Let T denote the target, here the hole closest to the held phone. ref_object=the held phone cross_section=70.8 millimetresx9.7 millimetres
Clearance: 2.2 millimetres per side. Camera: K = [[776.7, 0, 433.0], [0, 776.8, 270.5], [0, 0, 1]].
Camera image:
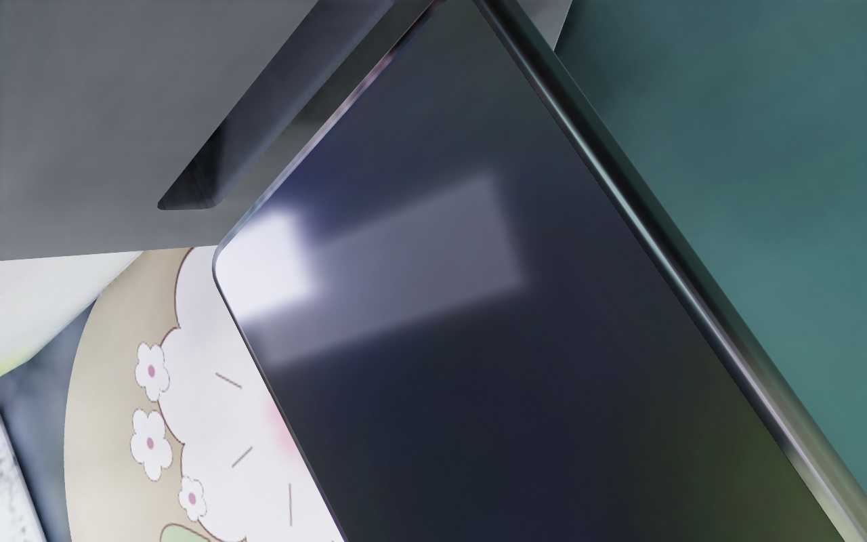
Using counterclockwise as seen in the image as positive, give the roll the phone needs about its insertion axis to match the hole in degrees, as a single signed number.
2
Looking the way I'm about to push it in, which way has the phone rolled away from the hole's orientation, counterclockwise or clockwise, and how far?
Clockwise, 2°.
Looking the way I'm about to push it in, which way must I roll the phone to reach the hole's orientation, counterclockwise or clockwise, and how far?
Counterclockwise, 2°.
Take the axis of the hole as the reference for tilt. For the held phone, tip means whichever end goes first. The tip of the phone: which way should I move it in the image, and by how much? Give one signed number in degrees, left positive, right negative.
-3°
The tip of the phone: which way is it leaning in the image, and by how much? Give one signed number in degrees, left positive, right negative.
3°
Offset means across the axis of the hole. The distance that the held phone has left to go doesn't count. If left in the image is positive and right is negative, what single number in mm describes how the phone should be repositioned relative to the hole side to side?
+2.5 mm
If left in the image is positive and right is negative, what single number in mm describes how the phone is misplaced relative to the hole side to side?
-2.5 mm
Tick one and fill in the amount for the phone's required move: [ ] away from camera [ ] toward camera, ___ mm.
Away from camera, 3.8 mm
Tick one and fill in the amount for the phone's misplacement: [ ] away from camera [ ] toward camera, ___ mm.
Toward camera, 3.8 mm
